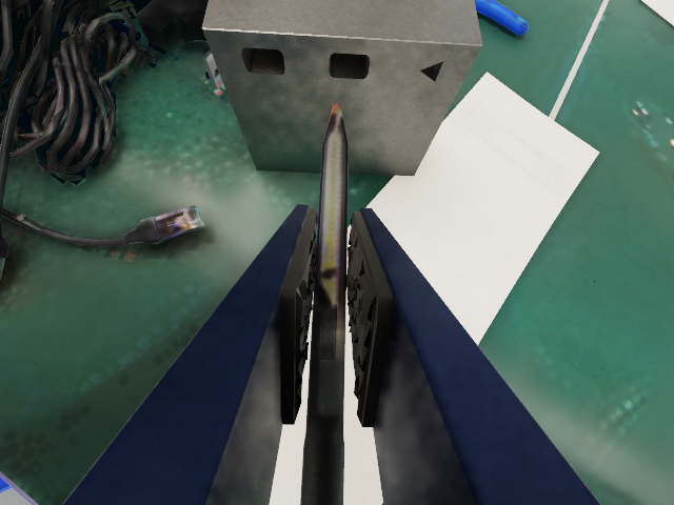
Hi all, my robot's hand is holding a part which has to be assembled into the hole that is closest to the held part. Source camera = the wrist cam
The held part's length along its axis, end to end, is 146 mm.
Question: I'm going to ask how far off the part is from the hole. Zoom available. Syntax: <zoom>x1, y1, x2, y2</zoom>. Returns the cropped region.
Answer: <zoom>260, 10, 450, 200</zoom>
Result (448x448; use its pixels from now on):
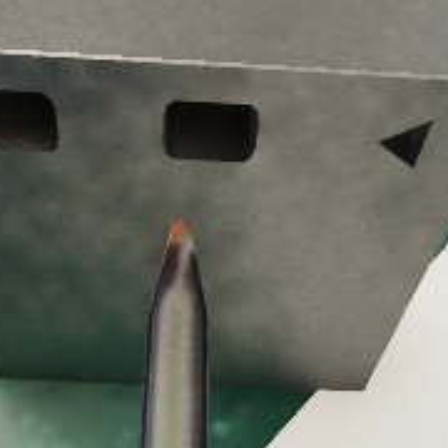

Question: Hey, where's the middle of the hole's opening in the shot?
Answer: (210, 133)

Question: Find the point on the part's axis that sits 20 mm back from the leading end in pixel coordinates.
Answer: (178, 323)

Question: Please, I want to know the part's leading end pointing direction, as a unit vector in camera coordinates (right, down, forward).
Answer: [0.03, -0.96, 0.29]

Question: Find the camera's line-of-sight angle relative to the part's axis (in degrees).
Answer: 46

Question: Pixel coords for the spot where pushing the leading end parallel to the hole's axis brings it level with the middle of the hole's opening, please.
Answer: (183, 164)

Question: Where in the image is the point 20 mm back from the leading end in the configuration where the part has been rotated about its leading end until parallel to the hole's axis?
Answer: (178, 321)

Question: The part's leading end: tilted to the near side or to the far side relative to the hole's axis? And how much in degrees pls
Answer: 2° to the near side

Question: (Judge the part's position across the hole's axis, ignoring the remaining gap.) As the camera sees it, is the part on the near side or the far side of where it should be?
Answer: the far side

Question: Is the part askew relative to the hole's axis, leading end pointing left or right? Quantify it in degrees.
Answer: 0°

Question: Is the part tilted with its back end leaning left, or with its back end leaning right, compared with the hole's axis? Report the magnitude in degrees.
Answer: 0°

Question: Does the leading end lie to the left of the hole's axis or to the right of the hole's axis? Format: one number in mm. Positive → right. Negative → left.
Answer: -4.4

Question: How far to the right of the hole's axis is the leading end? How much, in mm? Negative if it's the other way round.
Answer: -4.4

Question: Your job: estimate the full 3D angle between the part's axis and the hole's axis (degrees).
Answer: 2
